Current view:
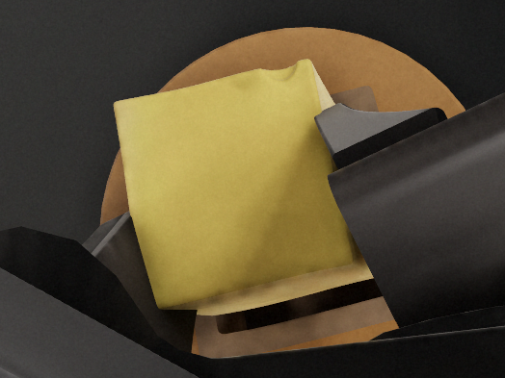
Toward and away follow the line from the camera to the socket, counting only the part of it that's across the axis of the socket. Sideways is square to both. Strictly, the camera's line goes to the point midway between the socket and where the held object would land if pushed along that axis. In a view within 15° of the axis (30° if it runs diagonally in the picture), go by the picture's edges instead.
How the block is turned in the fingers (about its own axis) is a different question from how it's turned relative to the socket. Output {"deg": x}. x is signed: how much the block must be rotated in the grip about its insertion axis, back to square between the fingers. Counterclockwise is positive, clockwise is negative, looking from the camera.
{"deg": 11}
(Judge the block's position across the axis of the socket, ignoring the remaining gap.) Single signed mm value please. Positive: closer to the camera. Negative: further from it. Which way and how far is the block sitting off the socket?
-3
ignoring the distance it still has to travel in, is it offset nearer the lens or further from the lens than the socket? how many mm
further from the lens, 3 mm
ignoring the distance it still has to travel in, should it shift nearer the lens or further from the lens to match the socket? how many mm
nearer the lens, 3 mm
